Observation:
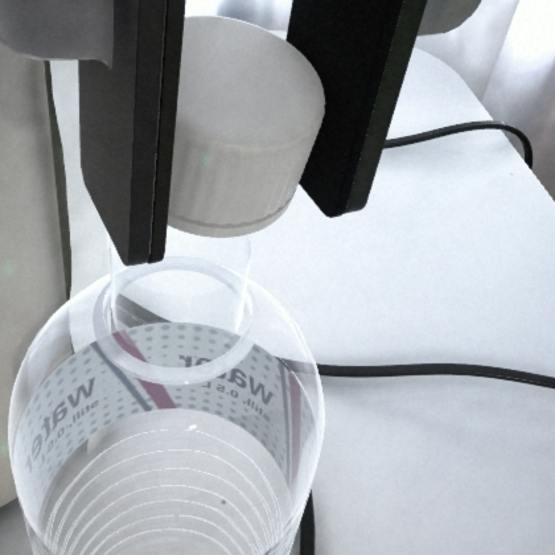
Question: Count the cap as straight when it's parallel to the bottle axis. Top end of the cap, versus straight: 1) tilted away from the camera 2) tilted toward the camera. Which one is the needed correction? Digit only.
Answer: 1
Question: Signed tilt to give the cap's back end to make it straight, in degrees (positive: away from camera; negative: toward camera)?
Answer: +9.8°
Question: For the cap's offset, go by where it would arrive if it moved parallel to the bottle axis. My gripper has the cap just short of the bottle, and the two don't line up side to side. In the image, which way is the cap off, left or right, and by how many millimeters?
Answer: Right, 3.4 mm
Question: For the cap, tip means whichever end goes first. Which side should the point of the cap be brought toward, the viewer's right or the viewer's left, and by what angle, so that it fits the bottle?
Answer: The viewer's right, 6.4°
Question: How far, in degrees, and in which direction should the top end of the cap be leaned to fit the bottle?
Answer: 6.4° to the left
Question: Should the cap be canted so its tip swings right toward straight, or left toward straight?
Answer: Right
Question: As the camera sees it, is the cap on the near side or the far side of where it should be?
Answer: the far side
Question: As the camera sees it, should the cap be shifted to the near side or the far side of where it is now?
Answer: the near side
